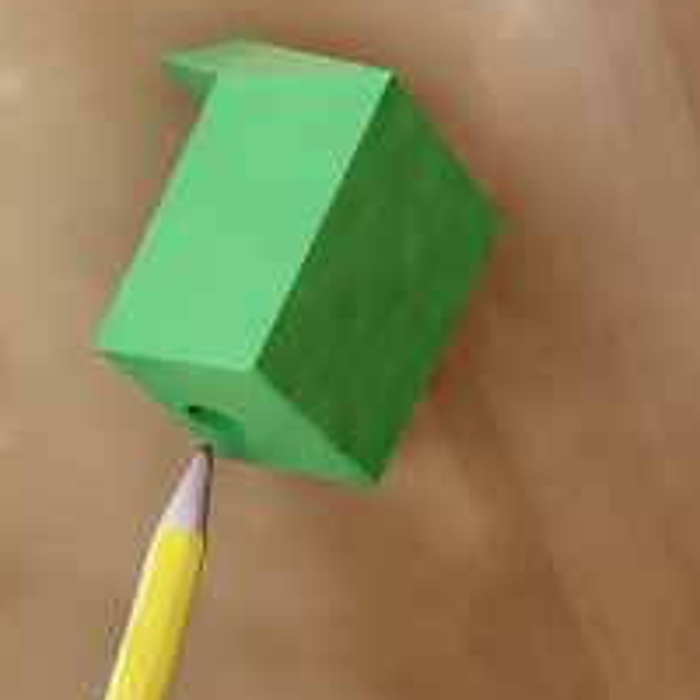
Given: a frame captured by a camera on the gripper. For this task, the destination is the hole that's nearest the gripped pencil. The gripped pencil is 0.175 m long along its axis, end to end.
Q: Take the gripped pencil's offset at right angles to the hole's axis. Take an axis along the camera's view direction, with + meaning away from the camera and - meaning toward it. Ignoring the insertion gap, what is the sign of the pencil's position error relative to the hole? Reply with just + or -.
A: +
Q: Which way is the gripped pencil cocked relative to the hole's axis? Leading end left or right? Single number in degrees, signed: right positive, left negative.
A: -6.9
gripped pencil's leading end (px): (207, 447)
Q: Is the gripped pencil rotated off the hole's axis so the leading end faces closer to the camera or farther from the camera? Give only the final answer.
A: farther
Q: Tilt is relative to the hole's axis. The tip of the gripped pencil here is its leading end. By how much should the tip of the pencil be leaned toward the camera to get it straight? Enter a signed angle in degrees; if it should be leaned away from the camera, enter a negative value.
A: 25.1°
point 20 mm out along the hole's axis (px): (148, 562)
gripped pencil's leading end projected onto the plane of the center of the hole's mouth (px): (214, 432)
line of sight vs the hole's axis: 74.7 deg
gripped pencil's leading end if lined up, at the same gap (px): (208, 436)
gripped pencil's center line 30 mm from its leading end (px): (150, 631)
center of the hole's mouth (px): (215, 420)
